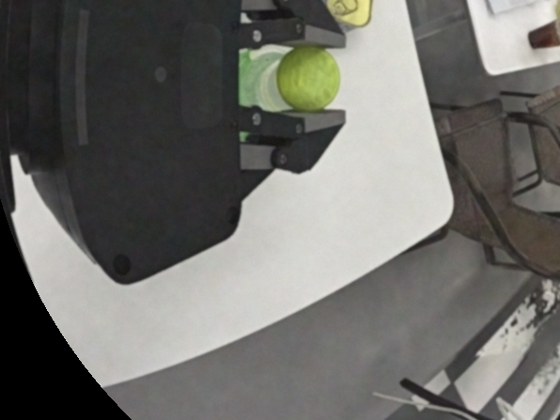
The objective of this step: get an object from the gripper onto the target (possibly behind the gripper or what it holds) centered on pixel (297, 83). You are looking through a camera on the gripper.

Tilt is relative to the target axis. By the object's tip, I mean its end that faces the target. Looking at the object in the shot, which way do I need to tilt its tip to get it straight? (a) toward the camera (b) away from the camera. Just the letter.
a
